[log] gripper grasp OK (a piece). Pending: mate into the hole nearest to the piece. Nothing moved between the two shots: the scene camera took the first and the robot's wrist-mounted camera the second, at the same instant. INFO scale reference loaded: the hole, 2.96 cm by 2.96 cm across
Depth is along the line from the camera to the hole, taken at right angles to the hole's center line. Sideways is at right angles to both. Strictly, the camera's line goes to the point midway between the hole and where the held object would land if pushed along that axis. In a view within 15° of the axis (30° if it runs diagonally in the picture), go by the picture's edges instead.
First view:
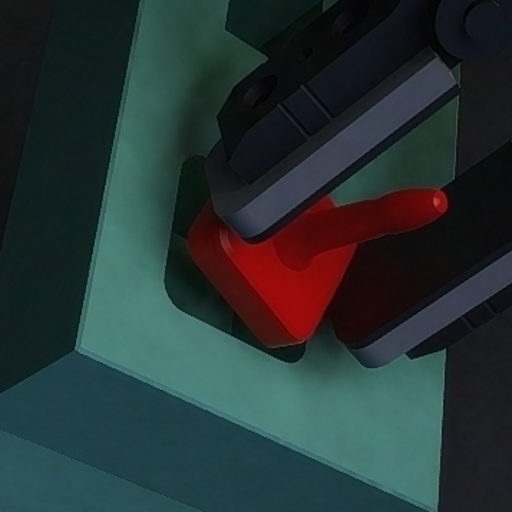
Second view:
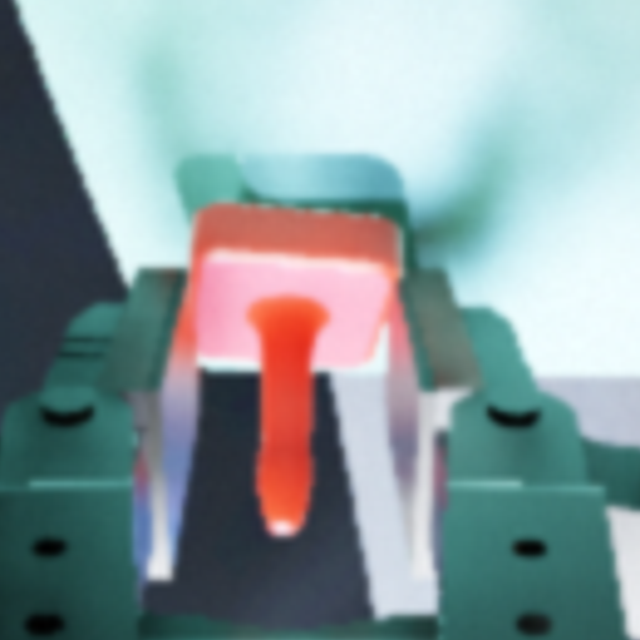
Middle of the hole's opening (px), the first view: [244, 259]
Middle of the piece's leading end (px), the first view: [257, 247]
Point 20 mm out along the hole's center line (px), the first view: [326, 211]
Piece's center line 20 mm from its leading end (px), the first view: [353, 223]
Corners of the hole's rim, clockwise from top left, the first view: [184, 145], [318, 222], [303, 371], [160, 300]
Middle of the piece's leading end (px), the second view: [288, 263]
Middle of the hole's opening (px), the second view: [300, 238]
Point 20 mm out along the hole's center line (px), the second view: [270, 361]
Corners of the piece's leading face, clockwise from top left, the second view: [194, 193], [406, 212], [370, 324], [182, 308]
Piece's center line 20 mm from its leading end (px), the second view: [286, 403]
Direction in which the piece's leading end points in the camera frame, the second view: [0.00, -0.75, 0.66]
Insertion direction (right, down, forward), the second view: [0.16, -0.66, 0.73]
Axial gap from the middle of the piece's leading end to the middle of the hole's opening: 4.4 mm
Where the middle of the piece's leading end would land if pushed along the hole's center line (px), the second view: [294, 238]
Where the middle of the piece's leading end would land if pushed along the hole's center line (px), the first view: [240, 257]
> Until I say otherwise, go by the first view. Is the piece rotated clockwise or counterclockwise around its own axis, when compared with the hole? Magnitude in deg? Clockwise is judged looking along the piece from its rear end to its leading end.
18.7° clockwise
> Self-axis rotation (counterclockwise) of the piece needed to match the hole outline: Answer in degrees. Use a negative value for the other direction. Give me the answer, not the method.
18.7
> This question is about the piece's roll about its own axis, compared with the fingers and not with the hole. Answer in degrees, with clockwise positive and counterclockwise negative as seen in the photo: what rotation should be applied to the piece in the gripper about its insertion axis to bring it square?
-7.0°
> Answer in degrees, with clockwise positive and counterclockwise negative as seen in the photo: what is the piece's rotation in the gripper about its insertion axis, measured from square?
+7.0°
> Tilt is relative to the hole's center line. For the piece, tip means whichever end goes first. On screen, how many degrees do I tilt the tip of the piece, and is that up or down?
11.8°, down
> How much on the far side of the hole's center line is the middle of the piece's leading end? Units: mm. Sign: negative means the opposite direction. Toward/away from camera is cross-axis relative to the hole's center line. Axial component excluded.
-0.5
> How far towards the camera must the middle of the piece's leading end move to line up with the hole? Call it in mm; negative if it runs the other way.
-0.5
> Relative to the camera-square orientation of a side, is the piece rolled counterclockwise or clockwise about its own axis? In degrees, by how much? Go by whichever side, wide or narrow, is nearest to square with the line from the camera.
34.5° counterclockwise
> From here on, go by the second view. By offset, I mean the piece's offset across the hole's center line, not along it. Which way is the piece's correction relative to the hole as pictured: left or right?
Right
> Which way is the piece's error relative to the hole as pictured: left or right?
Left
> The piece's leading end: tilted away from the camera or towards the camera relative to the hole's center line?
Towards
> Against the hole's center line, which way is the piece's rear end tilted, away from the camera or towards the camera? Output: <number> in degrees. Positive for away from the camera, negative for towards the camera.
5.3
